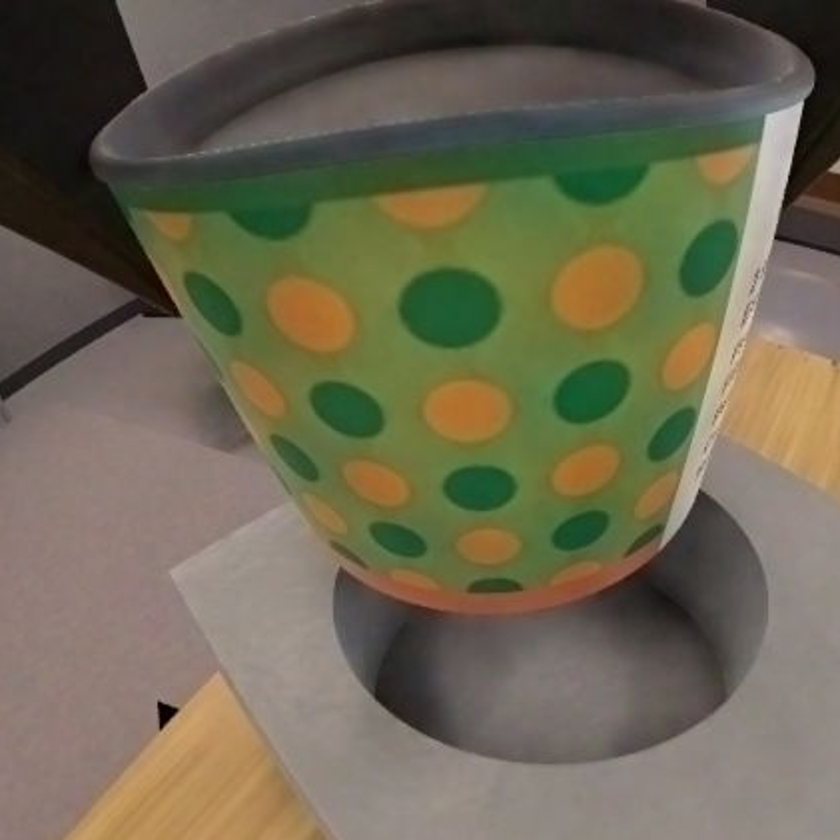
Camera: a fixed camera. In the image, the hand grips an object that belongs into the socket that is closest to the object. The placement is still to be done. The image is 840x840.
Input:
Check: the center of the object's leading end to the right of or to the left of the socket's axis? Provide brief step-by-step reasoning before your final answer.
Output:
Lower end at [494, 428], socket at [550, 566]
Gap along the axis ≈ 15.1 mm
Pushed straight in, it lands at [501, 509]
Its miss has a component of 45.6 px left
Scale that way ≈ 6.6 px/mm
Offset = 45.6 / 6.6 = 6.9 mm
=> Left
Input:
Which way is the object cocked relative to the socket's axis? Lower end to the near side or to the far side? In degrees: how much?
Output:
Far side, 15°
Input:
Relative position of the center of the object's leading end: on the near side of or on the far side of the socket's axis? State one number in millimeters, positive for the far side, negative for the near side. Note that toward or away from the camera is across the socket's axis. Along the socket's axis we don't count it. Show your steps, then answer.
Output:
Lower end at [494, 428], socket at [550, 566]
Gap along the axis ≈ 15.1 mm
Pushed straight in, it lands at [501, 509]
Its miss has a component of 59.5 px to the far side
Scale that way ≈ 4.32 px/mm
Offset = 59.5 / 4.32 = 13.8 mm
=> 13.8
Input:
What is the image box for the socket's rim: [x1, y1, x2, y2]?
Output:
[332, 446, 768, 763]
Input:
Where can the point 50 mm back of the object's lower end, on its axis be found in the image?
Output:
[447, 85]
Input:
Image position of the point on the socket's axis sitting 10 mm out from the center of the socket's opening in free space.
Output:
[549, 512]
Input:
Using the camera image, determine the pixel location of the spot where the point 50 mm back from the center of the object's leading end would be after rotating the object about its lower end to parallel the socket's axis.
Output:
[451, 71]
